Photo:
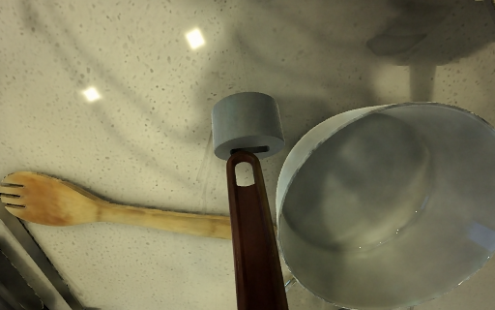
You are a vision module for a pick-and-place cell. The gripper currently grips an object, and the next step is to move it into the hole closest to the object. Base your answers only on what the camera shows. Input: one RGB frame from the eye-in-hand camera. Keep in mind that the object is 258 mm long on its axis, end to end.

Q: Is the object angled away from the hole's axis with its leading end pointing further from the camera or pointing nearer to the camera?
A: Further
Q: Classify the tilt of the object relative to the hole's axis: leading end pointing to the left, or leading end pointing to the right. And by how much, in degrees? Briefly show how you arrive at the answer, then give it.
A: Leading end at (241, 152)
50 mm back along its center line: (252, 238)
If it were straight, that would be at (251, 240)
The difference has a component of 2.0 px to the right
At about 1.98 px/mm, that's 2.0 / 1.98 = 1.0 mm
Its rear end leans asin(1.0 / 50) = 1° that way, so its leading end points to the left
Answer: 1 degree left
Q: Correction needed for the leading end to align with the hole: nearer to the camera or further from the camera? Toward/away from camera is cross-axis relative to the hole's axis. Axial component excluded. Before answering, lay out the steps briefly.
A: Leading end at (241, 152), hole at (249, 150)
Gap along the axis ≈ 2.8 mm
Pushed straight in, it lands at (240, 148)
Its miss has a component of 3.1 px nearer to the camera
Scale that way ≈ 0.56 px/mm
Offset = 3.1 / 0.56 = 5.5 mm
Answer: Further
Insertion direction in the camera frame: [-0.11, -0.94, 0.33]
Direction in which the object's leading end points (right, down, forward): [-0.12, -0.83, 0.55]
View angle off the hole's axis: 69 degrees
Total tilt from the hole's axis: 14 degrees
